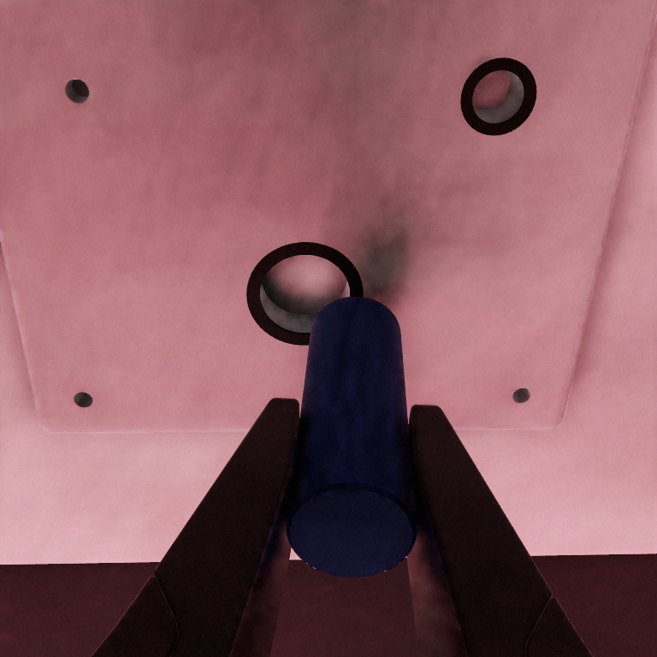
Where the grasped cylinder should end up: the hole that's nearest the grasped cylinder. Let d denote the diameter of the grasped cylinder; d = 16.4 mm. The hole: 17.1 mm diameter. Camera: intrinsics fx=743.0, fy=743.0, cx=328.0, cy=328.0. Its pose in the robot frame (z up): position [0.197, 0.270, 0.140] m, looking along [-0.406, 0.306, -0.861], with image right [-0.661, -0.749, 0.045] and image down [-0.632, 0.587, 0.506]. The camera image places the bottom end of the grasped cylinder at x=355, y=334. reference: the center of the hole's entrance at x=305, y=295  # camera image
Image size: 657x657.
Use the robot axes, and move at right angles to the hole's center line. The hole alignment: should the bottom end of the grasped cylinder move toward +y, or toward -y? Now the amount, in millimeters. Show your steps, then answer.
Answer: Move to the right ≈ -8.7 mm, along [-0.60, -0.80, 0.00]
Move further from the camera ≈ -4.0 mm, along [-0.80, 0.60, 0.00]
y: -8.7 × -0.8 + -4.0 × 0.6 = 4.6 mm
So: +y, 4.6 mm
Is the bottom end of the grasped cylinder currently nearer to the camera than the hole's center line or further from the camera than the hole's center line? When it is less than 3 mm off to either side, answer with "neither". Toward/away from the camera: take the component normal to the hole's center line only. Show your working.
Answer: Leading end at x=355, y=334, hole at x=305, y=295
Gap along the axis ≈ 9.5 mm
Pushed straight in, it lands at x=351, y=309
Its miss has a component of 18.3 px further from the camera
Scale that way ≈ 4.59 px/mm
Offset = 18.3 / 4.59 = 4.0 mm
So: further
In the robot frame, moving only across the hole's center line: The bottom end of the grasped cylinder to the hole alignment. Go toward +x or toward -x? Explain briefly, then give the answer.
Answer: Move to the right ≈ -8.7 mm, along [-0.60, -0.80, 0.00]
Move further from the camera ≈ -4.0 mm, along [-0.80, 0.60, 0.00]
x: -8.7 × -0.6 + -4.0 × -0.8 = 8.4 mm
So: +x
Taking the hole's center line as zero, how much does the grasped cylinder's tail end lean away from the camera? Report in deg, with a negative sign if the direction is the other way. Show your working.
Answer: If it were straight, the grasped cylinder would be seen about 31° from end-on
It's seen about 31° from end-on
Its tail end leans 31 - 31 = 0°
So: 0
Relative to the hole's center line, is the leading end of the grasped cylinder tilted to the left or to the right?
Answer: right
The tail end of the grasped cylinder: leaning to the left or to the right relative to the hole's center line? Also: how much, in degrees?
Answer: left, 5°
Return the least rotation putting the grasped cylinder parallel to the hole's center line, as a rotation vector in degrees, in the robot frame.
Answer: [4, -3, 0]
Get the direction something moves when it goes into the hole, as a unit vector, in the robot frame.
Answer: [0.00, 0.00, -1.00]
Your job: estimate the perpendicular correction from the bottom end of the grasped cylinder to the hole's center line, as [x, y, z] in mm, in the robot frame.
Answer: [8.4, 4.6, 0.0]
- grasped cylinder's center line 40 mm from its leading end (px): x=352, y=486
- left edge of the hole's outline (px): x=260, y=300
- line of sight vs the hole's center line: 28°
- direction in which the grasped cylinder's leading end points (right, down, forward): [0.04, -0.50, 0.86]
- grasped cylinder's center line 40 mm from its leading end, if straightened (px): x=378, y=486
